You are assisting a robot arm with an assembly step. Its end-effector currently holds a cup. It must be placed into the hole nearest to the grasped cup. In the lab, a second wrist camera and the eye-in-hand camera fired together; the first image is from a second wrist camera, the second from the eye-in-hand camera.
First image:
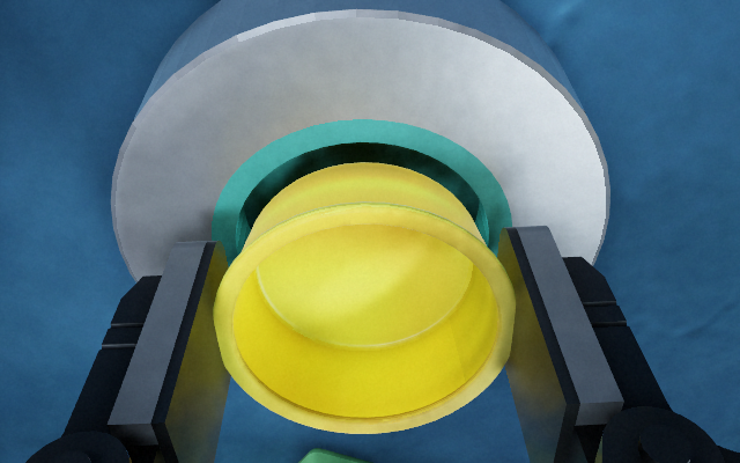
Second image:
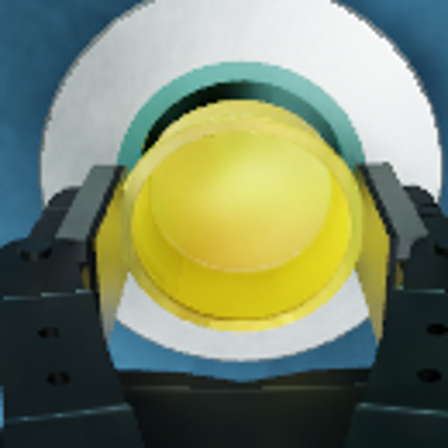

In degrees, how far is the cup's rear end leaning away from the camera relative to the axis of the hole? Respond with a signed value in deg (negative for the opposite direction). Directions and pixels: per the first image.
-7
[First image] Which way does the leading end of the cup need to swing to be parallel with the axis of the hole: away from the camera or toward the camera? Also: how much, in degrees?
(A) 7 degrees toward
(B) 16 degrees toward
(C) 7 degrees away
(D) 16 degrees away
A
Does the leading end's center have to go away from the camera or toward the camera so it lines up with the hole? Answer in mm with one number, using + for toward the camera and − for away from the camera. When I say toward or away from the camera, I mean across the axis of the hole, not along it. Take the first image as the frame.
-0.1
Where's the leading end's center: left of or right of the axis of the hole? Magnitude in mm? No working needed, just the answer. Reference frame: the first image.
0.3 mm right
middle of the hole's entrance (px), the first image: [362, 247]
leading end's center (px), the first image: [364, 262]
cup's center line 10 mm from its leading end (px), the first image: [365, 299]
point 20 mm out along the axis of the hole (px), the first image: [364, 333]
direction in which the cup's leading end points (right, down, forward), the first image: [-0.02, -0.56, 0.83]
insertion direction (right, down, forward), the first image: [-0.02, -0.67, 0.75]
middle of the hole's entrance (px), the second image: [241, 185]
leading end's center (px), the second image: [240, 191]
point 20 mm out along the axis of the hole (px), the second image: [242, 216]
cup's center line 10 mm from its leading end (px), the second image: [241, 212]
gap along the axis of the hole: 4.1 mm
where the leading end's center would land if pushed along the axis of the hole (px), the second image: [240, 185]
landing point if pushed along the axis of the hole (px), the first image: [364, 247]
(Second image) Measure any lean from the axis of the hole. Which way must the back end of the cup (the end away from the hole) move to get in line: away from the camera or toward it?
Toward it
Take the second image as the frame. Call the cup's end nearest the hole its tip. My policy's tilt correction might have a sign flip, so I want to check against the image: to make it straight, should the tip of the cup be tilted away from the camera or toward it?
The tip should be tilted away from the camera.
